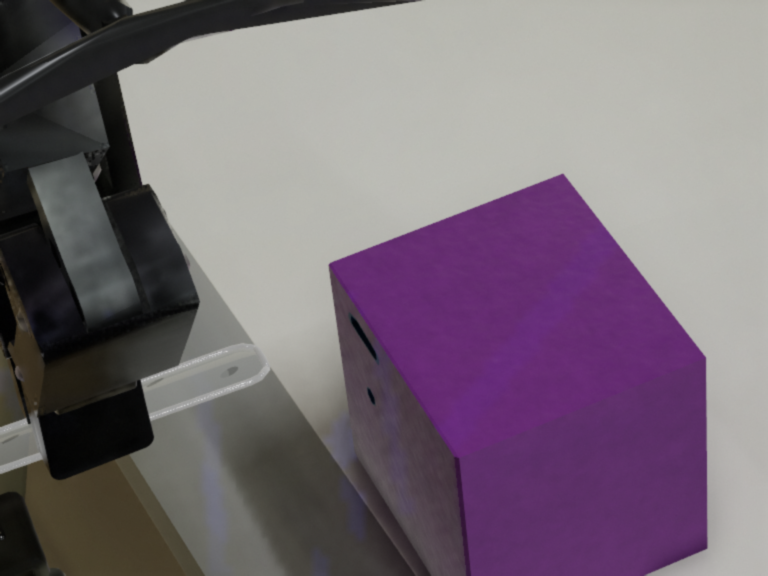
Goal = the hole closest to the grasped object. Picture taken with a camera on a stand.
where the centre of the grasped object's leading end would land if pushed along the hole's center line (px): (355, 320)
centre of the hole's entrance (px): (363, 336)
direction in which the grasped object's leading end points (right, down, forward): [0.91, -0.33, 0.25]
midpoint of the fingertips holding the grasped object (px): (87, 429)
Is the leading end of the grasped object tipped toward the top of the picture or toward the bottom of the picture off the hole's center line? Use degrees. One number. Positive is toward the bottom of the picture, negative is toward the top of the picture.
+1
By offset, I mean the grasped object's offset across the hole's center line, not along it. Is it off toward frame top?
Yes
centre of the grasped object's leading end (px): (264, 355)
